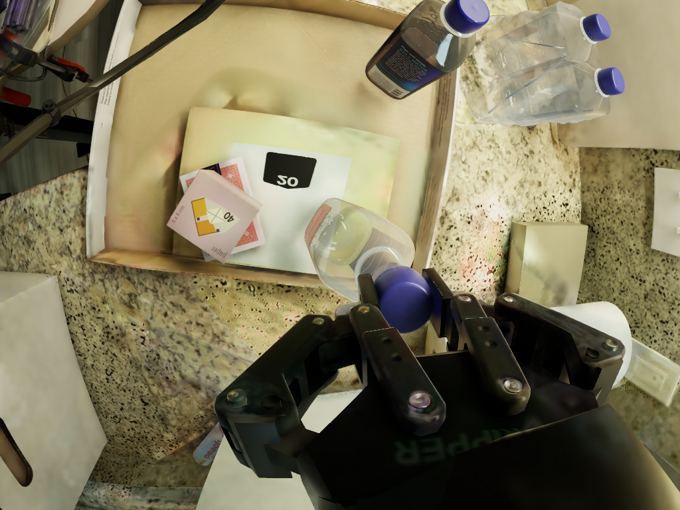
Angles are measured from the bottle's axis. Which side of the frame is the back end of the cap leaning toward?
Left
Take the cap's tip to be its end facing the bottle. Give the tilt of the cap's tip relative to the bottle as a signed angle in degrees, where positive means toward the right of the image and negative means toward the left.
+10°
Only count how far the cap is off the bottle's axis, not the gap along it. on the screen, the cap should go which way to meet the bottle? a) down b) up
b
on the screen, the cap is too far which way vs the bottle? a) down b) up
a
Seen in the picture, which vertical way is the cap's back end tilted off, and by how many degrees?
Down, 5°
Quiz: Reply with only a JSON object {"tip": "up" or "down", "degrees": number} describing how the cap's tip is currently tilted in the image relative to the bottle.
{"tip": "up", "degrees": 5}
